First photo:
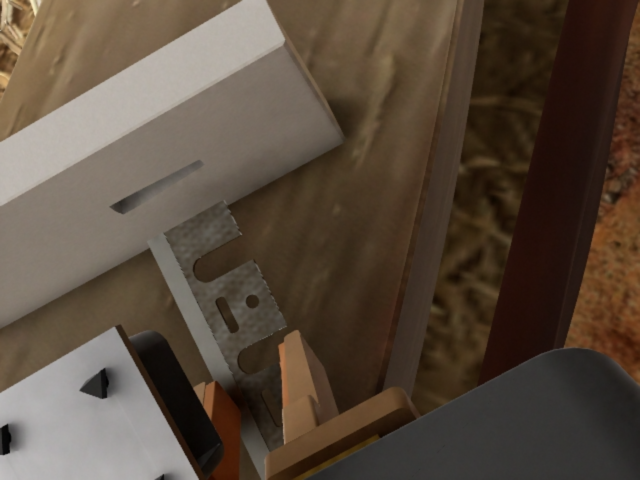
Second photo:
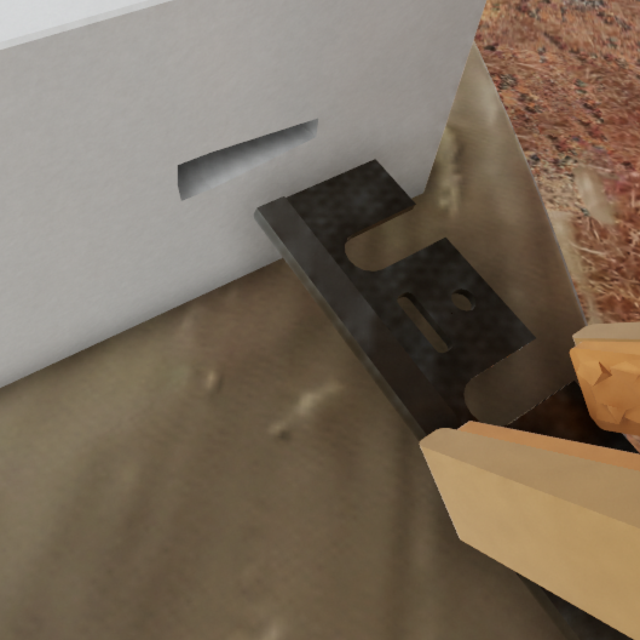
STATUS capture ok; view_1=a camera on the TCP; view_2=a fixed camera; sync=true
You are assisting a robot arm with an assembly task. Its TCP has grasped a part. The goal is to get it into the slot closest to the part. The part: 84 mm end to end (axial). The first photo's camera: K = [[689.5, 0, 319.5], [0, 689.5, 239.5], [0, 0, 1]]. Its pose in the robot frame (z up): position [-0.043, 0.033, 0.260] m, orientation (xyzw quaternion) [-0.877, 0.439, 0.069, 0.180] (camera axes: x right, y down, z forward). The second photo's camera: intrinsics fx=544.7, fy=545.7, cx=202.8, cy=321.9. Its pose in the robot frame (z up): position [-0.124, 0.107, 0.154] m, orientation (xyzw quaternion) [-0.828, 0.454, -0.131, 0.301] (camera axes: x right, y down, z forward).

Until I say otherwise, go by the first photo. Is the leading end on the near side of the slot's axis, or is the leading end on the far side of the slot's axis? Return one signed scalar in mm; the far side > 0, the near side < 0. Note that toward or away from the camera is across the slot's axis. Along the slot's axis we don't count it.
-1.8
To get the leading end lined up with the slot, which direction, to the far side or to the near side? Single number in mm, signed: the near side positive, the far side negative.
-1.8
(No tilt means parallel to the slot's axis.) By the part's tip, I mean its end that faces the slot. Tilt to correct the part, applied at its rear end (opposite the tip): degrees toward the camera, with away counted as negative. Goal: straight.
13°
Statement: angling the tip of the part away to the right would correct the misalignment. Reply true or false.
true
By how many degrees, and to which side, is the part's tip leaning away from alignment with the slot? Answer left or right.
5 degrees, left
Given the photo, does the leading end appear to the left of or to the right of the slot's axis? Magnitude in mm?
right, 3.6 mm
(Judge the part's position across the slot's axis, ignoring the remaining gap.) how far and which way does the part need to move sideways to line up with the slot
3.6 mm left
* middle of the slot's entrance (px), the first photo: [158, 187]
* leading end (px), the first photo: [185, 221]
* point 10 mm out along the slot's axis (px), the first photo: [169, 216]
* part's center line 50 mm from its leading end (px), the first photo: [266, 385]
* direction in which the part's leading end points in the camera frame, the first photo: [-0.46, -0.88, 0.13]
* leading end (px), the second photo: [315, 186]
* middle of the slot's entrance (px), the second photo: [250, 155]
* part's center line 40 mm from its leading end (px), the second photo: [480, 387]
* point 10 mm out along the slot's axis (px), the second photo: [282, 185]
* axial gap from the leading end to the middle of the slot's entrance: 13.9 mm
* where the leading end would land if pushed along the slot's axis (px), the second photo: [269, 146]
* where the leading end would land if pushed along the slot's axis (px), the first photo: [169, 179]
